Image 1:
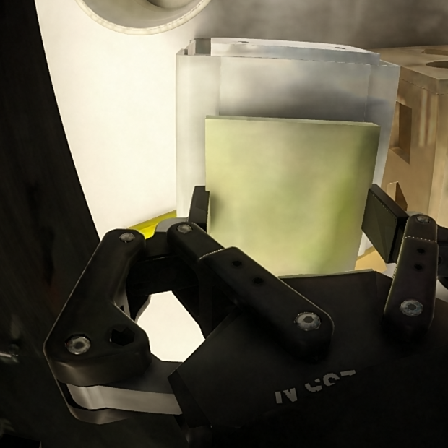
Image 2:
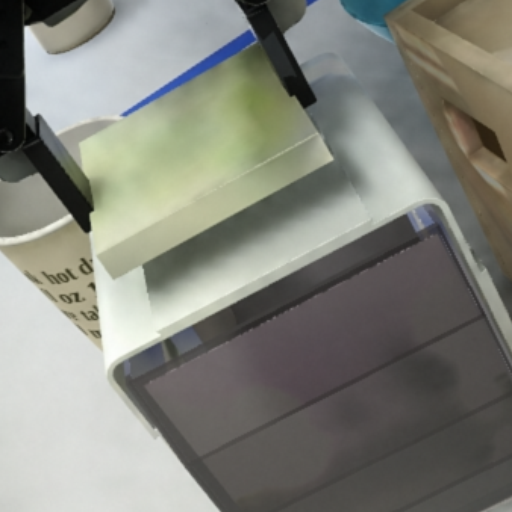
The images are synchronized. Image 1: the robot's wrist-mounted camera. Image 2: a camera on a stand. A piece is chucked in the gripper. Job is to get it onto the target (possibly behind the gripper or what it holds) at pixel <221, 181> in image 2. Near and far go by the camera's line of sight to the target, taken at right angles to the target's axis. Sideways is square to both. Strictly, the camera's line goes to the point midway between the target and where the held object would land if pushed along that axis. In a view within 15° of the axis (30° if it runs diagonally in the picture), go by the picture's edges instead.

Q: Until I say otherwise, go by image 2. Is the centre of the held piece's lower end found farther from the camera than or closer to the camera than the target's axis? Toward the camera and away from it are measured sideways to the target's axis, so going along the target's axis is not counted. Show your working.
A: Image 2: leading end at (200, 162), target at (221, 181)
Image 1: leading end at (286, 199), target at (286, 168)
Let g be the gap along the axis, d the offset away from image 2's camera, and s the offset to the right in image 2
s ≈ -2.7 mm
In image 2 it looks 8.9 mm out along the axis: 0.86 g + 0.51 d = 8.9
In image 1 it looks 13.6 mm out along the axis: 0.45 g - 0.83 d + 0.34 s = 13.6
Solving: g = 15.7 mm, d = -9.0 mm
So: Closer

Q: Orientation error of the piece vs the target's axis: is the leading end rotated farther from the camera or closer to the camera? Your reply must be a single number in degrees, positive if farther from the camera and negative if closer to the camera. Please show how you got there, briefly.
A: Leading end at (200, 162)
10 mm back along its center line: (185, 139)
If it were straight, that would be at (185, 139)
The difference has a component of 0.3 px farther from the camera
At about 1.42 px/mm, that's 0.3 / 1.42 = 0.2 mm
Its tail end leans asin(0.2 / 10) = 1° that way, so its leading end points closer to the camera
So: -1

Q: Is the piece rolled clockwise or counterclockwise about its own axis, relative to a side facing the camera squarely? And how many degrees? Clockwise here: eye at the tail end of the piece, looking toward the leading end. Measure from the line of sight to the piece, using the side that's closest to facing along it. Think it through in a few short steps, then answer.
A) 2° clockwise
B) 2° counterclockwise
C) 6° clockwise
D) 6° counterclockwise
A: Across its leading end, its midline runs from (102, 218) to (299, 105)
Square to the camera, that would run from (104, 224) to (296, 100)
So it's rolled about 6° clockwise
So: C

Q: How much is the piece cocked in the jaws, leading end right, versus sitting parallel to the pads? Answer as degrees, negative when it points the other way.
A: 0
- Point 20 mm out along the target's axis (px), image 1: (294, 186)
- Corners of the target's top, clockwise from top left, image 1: (211, 42), (373, 52), (338, 260), (206, 263)
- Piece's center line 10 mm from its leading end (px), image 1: (290, 210)
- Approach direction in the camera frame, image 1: [-0.02, -0.31, 0.95]
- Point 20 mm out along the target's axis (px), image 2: (194, 137)
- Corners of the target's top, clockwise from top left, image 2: (110, 154), (281, 59), (374, 217), (143, 340)
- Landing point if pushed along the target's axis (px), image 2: (221, 197)
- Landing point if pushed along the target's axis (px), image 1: (281, 185)
